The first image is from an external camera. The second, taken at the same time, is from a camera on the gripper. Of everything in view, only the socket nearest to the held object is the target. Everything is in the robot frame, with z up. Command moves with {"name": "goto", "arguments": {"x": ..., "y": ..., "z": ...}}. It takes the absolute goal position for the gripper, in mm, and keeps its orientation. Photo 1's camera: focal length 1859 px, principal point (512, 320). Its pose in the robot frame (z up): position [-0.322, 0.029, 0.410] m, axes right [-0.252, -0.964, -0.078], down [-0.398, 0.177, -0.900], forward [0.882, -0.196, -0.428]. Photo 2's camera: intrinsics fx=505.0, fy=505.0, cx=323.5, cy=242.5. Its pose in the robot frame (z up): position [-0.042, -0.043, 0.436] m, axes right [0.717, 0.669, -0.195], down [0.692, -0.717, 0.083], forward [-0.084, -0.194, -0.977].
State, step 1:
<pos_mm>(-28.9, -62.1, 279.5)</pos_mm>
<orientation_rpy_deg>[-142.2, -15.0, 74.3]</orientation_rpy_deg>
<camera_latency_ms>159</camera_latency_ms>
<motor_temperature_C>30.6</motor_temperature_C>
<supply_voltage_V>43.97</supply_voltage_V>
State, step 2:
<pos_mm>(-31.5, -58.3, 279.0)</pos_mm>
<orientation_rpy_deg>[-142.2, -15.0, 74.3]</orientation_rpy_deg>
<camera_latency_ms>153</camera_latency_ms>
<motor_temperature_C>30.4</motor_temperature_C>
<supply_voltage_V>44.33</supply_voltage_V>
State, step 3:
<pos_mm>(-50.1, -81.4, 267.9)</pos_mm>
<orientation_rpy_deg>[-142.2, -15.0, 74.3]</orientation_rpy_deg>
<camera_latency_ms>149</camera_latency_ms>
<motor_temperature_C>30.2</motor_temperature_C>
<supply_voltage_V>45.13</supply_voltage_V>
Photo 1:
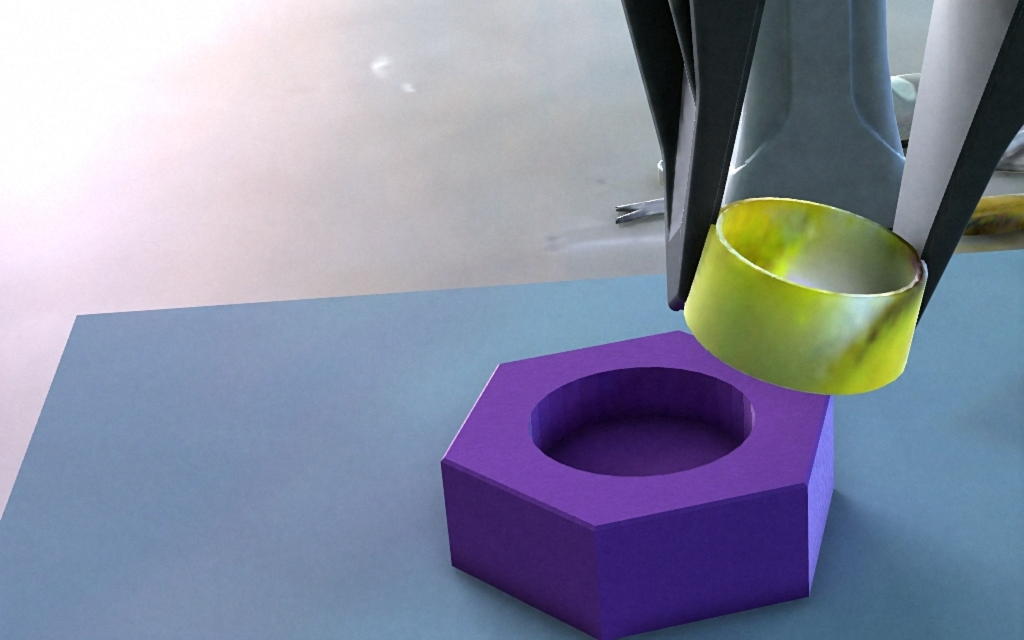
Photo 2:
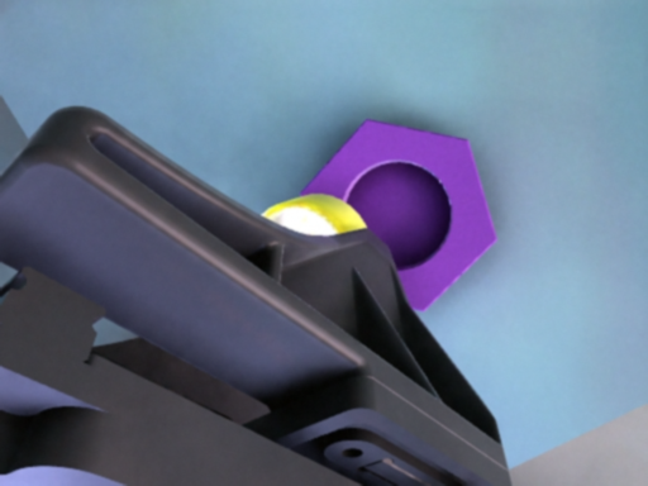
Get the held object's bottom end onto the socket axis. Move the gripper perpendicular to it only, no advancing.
{"name": "goto", "arguments": {"x": -40.1, "y": -56.6, "z": 267.9}}
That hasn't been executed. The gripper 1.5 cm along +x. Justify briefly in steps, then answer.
Now at (-50.1, -81.4, 267.9)
Move by (15.0, 0.0, 0.0)
x: -50.1 + 15.0 = -35.1
y: -81.4 + 0.0 = -81.4
z: 267.9 + 0.0 = 267.9
=> {"name": "goto", "arguments": {"x": -35.1, "y": -81.4, "z": 267.9}}
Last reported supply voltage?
45.13 V
